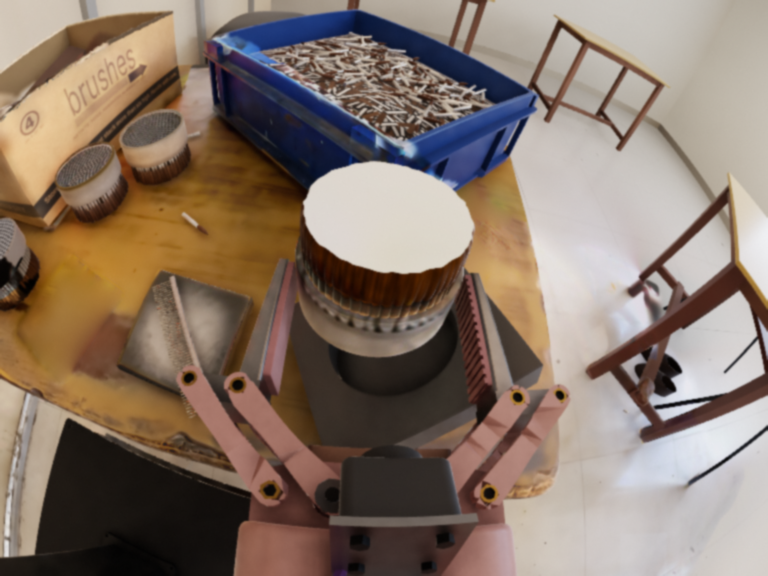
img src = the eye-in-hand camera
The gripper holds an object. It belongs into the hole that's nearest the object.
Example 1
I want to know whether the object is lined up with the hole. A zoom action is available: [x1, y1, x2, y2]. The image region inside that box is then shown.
[280, 130, 550, 400]
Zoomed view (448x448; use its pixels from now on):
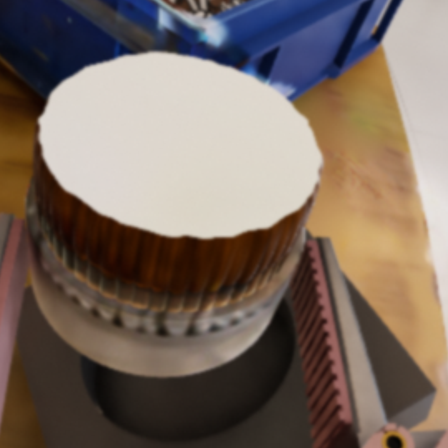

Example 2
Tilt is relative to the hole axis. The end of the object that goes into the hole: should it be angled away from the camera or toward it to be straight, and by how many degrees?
Toward the camera, 9°

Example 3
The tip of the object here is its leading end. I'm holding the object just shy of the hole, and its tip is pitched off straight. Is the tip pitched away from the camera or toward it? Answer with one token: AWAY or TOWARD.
AWAY

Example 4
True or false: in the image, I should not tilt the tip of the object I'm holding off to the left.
True

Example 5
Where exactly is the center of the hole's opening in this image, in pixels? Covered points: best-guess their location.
(184,340)

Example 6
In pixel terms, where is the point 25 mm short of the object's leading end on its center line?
(166,213)

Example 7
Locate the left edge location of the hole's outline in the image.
(82,377)

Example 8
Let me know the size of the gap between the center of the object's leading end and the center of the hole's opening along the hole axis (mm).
45
